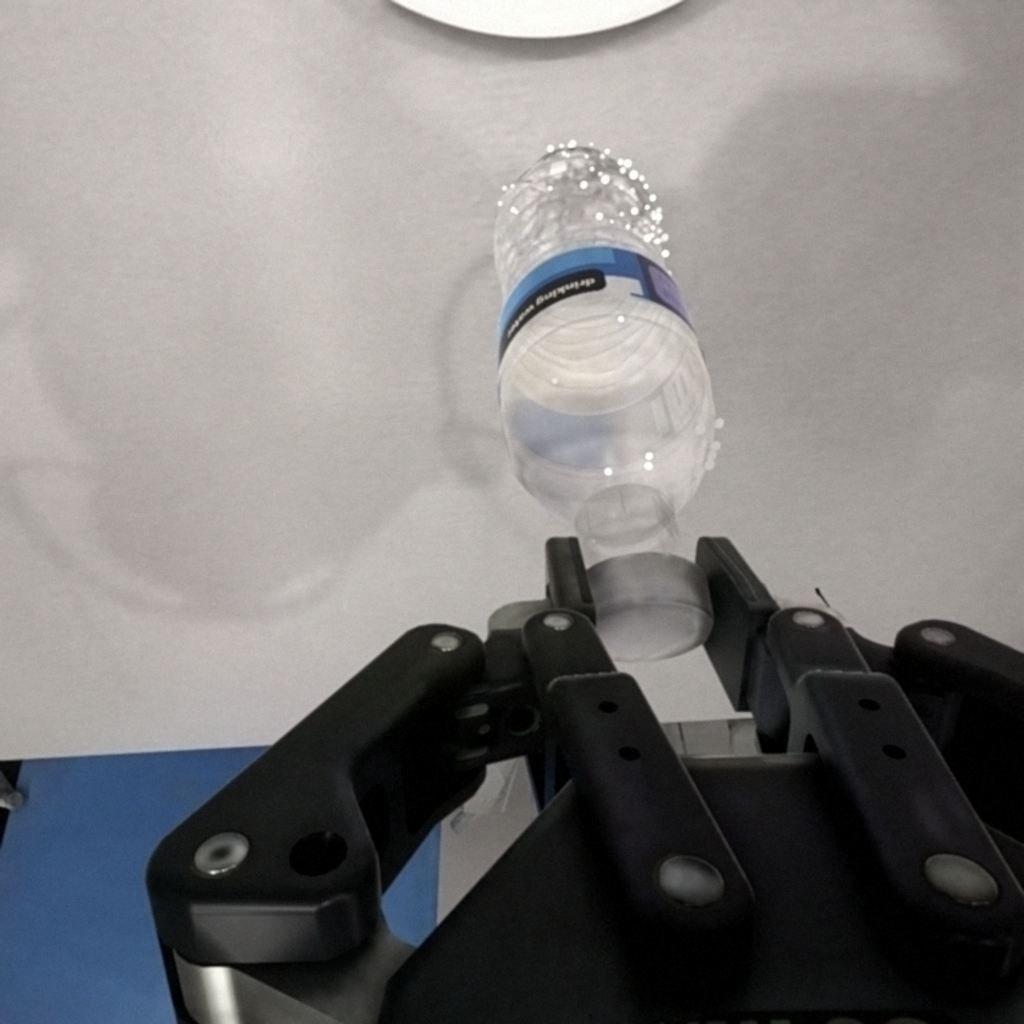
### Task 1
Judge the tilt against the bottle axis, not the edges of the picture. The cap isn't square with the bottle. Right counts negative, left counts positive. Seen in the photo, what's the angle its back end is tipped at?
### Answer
2°
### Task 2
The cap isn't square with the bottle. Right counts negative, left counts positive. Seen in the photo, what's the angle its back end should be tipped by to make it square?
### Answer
-2°
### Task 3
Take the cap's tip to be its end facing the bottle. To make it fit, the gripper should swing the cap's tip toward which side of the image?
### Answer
Left
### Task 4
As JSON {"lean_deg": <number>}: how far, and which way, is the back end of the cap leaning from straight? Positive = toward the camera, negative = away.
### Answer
{"lean_deg": -11}
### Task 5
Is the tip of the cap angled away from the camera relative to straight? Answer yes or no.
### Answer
no
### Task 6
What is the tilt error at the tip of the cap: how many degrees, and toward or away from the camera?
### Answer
11° toward the camera
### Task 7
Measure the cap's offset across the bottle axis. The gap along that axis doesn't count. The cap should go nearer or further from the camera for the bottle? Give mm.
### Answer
Further, 4.5 mm.
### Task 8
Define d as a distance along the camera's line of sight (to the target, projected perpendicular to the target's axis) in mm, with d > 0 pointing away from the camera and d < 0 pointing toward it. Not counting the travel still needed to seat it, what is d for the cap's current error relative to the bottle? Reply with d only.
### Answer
-4.5
